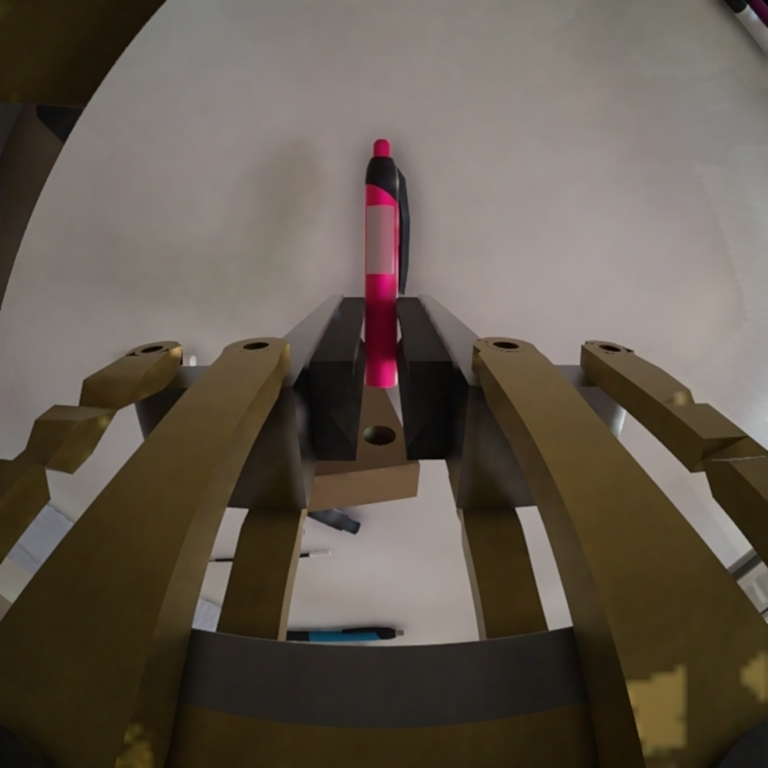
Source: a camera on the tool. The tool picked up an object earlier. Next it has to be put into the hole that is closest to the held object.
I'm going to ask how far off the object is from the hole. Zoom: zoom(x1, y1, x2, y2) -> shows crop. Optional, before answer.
zoom(260, 260, 490, 490)
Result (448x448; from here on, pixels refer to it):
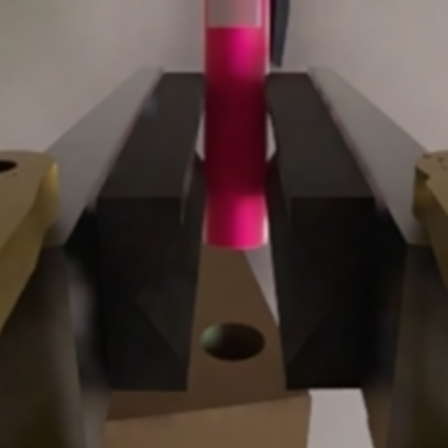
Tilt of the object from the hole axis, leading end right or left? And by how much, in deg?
right, 1.0 degrees
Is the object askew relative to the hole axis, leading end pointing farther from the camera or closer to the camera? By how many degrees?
closer, 15.0 degrees
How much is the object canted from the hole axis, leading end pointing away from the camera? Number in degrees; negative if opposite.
-15.0
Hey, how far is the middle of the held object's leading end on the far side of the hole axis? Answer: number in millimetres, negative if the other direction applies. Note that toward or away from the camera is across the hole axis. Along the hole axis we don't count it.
-0.3
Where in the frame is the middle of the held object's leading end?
(235, 240)
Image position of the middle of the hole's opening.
(232, 341)
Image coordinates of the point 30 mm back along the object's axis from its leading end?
(235, 68)
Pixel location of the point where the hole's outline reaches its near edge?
(232, 361)
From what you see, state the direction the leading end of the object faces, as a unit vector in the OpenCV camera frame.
[0.00, 0.97, 0.25]
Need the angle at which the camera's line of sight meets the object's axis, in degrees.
75.8 degrees
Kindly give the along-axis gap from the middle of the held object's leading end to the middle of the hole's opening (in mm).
22.3 mm
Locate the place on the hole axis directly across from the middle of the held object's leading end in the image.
(234, 239)
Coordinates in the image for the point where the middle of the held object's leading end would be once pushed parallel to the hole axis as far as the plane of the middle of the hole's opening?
(233, 342)
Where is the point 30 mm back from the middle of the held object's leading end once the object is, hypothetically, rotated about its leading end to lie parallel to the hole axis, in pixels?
(238, 75)
